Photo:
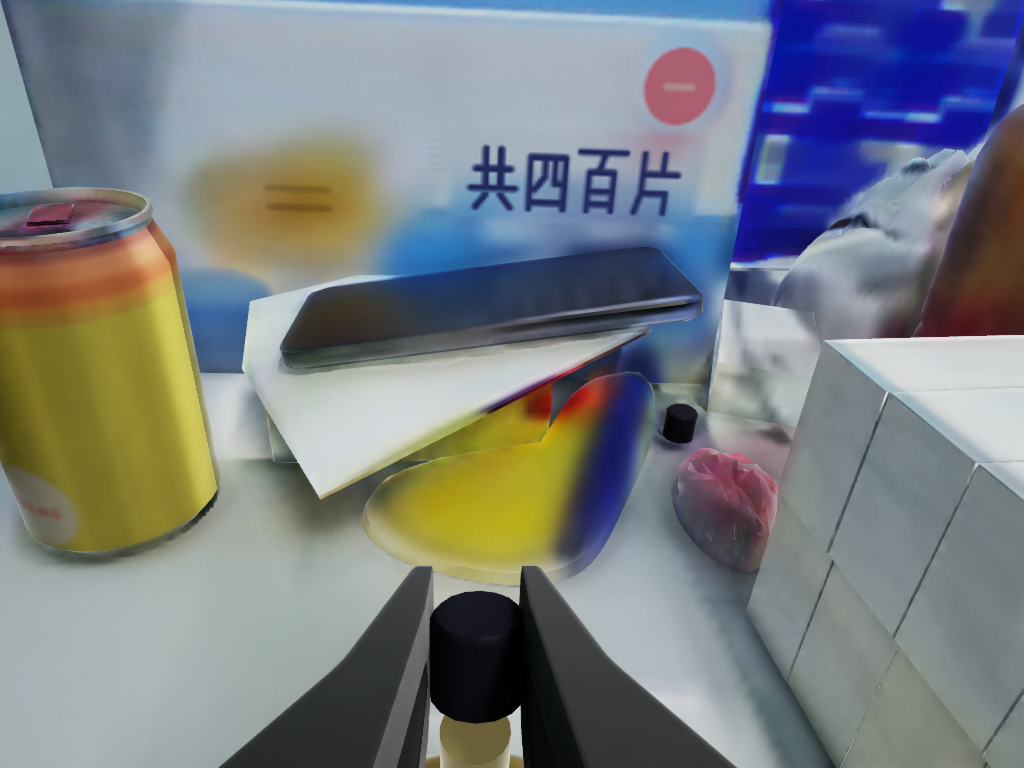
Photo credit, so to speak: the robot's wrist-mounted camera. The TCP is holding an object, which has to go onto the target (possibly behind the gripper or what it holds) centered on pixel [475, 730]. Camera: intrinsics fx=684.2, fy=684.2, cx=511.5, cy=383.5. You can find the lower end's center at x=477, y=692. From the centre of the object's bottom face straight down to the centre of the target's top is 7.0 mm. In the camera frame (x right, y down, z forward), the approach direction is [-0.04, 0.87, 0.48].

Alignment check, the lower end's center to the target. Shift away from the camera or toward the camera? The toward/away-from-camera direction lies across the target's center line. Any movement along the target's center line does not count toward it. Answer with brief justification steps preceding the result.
Lower end at x=477, y=692, target at x=475, y=730
Gap along the axis ≈ 7.0 mm
Pushed straight on, it lands at x=476, y=720
Its miss has a component of 9.5 px away from the camera
Scale that way ≈ 5.7 px/mm
Offset = 9.5 / 5.7 = 1.7 mm
Final answer: Toward
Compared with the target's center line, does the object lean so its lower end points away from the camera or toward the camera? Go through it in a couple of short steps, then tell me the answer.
Lower end at x=477, y=692
10 mm back along its center line: x=478, y=636
If it were straight, that would be at x=478, y=649
The difference has a component of 15.0 px away from the camera
At about 5.34 px/mm, that's 15.0 / 5.34 = 2.8 mm
Its rear end leans asin(2.8 / 10) = 16° that way, so its lower end points toward the camera
Final answer: Toward
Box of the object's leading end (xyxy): [429, 663, 525, 726]
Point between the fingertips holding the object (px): x=477, y=594
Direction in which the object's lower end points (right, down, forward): [-0.03, 0.98, 0.22]
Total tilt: 16°
